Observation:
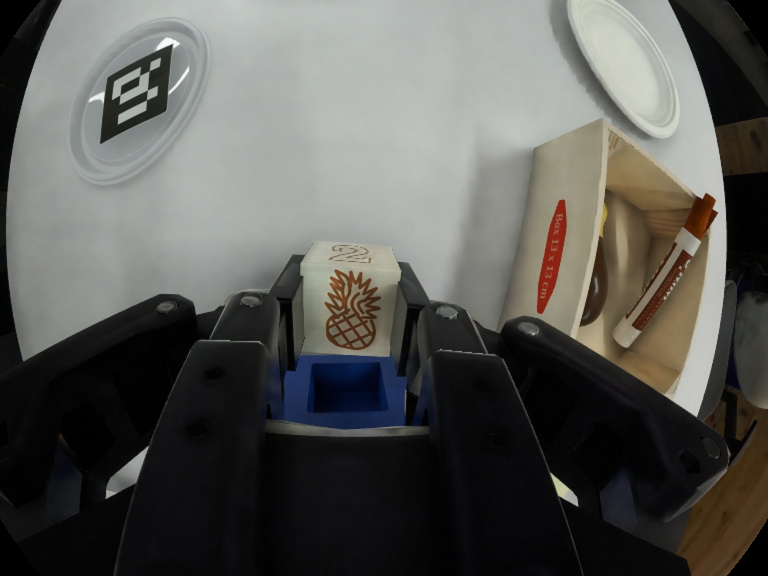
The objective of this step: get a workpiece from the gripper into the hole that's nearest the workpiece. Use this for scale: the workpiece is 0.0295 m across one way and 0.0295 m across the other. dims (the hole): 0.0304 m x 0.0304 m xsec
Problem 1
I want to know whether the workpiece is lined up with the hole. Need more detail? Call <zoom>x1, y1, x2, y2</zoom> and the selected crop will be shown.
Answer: <zoom>160, 220, 440, 500</zoom>
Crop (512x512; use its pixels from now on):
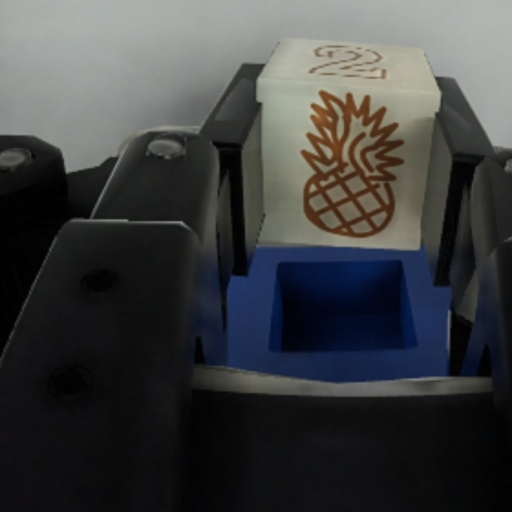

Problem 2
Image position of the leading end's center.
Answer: x=340, y=206

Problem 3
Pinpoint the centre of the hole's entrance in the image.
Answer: x=341, y=302

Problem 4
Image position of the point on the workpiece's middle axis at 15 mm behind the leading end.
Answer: x=345, y=136

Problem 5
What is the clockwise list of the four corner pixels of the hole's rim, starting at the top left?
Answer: x=277, y=262, x=401, y=259, x=418, y=348, x=267, y=352

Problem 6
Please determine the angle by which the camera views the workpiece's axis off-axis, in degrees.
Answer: 60 deg

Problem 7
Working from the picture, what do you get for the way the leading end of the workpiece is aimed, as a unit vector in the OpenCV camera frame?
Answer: [-0.11, 0.93, 0.36]

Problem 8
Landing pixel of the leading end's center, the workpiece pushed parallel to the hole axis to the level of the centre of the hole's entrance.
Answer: x=342, y=302

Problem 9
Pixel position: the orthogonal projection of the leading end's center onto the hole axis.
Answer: x=338, y=205

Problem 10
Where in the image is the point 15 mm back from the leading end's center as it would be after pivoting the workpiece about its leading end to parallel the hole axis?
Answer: x=339, y=136

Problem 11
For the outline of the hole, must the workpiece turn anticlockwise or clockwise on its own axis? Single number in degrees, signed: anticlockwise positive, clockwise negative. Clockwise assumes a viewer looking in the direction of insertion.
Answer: 3

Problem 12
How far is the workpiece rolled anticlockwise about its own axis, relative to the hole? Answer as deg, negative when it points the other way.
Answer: -3

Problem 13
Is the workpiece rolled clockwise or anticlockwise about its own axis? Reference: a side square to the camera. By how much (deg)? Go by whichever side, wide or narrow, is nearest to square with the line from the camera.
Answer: 0 deg

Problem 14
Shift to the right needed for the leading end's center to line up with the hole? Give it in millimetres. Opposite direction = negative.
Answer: -0.4

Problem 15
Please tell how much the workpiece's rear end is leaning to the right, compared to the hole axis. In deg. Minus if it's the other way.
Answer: 4

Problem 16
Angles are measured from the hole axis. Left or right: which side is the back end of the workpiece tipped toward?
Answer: Right

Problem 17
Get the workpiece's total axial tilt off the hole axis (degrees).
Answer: 4 deg
